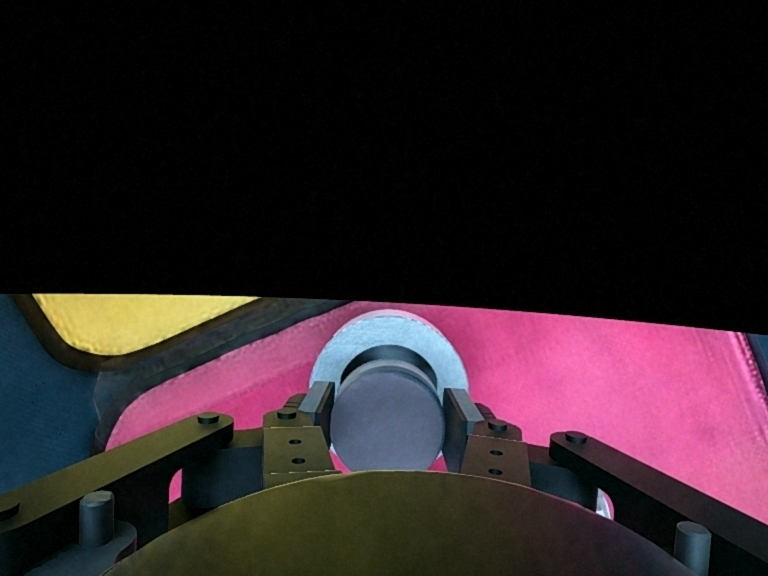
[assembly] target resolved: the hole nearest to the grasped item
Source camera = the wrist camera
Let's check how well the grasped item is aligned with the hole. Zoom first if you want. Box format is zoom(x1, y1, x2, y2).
zoom(270, 290, 500, 520)
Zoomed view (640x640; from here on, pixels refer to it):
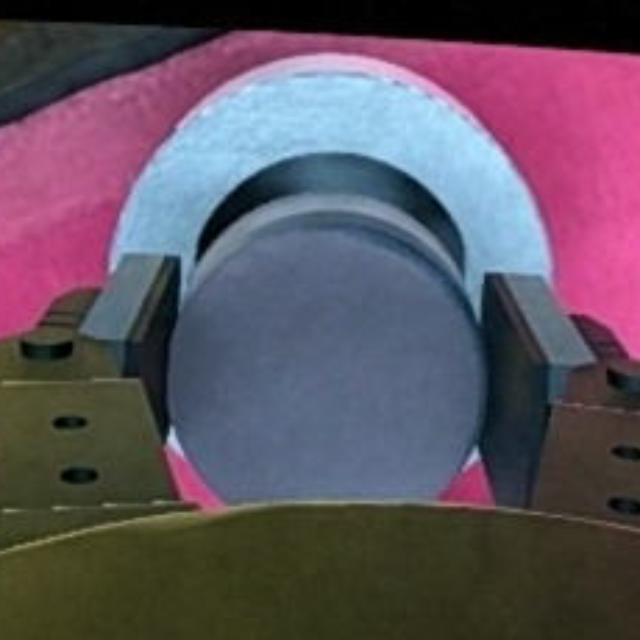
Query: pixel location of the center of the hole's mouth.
(330, 294)
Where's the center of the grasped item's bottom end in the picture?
(326, 336)
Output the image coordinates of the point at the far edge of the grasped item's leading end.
(328, 482)
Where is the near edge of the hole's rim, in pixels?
(329, 151)
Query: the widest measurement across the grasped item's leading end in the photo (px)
296
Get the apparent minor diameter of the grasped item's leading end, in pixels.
290
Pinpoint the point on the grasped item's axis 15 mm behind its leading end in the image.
(327, 373)
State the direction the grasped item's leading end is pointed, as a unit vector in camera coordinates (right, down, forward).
[0.00, -0.05, 1.00]
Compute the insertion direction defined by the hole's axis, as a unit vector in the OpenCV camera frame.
[0.01, -0.05, 1.00]
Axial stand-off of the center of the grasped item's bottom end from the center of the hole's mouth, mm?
11.1 mm
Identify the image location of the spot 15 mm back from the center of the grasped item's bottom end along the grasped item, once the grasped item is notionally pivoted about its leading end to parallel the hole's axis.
(326, 373)
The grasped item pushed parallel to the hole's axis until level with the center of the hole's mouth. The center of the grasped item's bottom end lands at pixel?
(326, 313)
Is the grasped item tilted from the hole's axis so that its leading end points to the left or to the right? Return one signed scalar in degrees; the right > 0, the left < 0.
0
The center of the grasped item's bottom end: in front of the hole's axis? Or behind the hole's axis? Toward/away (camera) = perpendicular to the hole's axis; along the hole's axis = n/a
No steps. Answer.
Behind
